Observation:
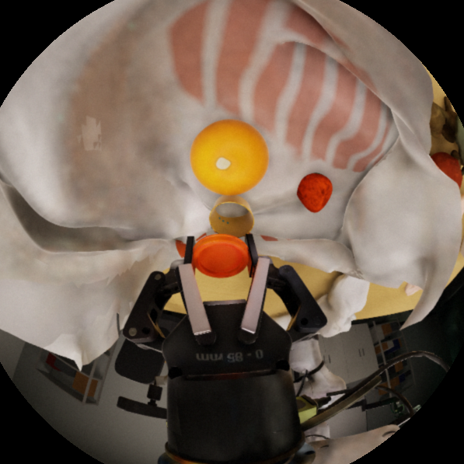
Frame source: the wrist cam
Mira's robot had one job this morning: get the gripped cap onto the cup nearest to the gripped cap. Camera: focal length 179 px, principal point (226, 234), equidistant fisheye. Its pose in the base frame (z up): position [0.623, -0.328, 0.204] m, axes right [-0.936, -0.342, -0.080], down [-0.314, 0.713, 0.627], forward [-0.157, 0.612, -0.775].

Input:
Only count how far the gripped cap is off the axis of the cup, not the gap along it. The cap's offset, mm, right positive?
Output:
-6 mm

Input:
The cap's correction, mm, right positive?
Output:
6 mm

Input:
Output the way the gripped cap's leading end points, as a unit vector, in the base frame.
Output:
[0.11, 0.06, -0.99]

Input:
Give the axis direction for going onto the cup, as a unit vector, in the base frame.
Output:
[0.00, 0.00, -1.00]

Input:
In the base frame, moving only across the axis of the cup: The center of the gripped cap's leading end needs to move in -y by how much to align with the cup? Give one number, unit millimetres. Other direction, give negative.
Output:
17

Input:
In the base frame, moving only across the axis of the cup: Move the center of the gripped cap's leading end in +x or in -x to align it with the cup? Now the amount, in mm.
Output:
2 mm -x

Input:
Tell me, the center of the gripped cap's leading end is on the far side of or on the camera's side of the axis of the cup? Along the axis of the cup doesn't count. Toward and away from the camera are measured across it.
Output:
Far side

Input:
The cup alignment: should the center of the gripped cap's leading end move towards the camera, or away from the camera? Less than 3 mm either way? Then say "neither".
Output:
Towards
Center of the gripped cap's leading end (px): (220, 255)
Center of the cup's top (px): (231, 221)
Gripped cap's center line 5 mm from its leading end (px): (220, 259)
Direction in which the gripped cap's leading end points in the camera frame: [-0.04, -0.62, 0.79]
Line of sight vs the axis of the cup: 34.8°
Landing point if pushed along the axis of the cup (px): (224, 232)
